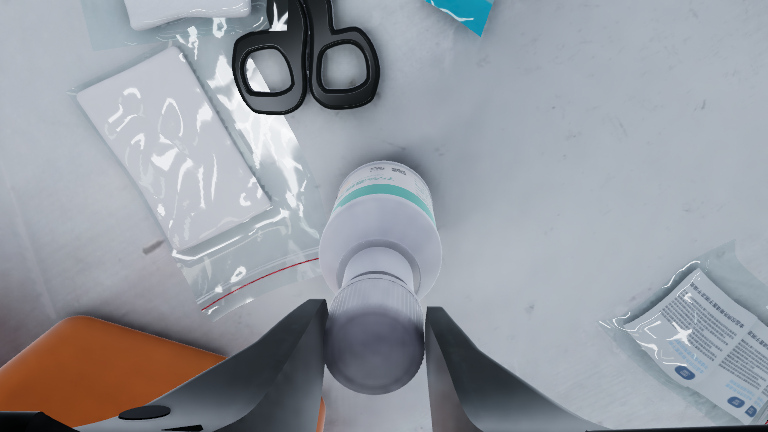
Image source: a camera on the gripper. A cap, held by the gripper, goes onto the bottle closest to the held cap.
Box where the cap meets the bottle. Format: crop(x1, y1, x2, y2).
crop(310, 240, 450, 380)
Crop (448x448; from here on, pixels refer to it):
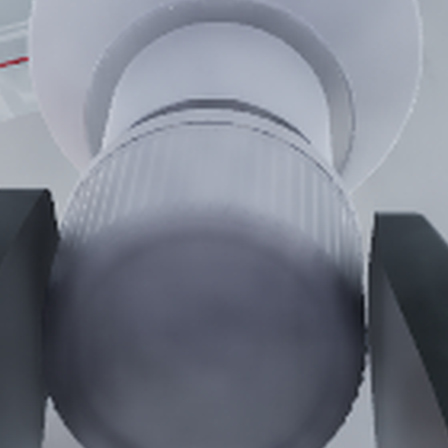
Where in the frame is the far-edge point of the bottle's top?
(204, 314)
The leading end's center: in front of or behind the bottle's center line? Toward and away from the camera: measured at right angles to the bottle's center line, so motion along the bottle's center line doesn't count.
behind
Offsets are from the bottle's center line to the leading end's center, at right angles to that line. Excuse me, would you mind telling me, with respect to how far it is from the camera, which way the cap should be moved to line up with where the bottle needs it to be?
Nearer the camera
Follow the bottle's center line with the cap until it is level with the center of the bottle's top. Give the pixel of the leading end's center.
(212, 233)
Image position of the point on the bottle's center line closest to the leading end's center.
(211, 223)
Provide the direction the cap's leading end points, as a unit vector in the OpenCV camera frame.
[0.03, -0.26, 0.97]
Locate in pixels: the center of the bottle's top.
(212, 208)
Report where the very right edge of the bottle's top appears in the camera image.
(334, 217)
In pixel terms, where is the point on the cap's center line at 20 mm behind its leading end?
(201, 356)
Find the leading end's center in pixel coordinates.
(211, 249)
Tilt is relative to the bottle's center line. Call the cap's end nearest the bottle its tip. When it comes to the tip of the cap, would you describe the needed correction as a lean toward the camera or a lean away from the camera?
Toward
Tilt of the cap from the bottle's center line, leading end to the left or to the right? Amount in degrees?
0°
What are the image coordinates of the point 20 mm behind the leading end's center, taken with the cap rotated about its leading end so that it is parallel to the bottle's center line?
(201, 371)
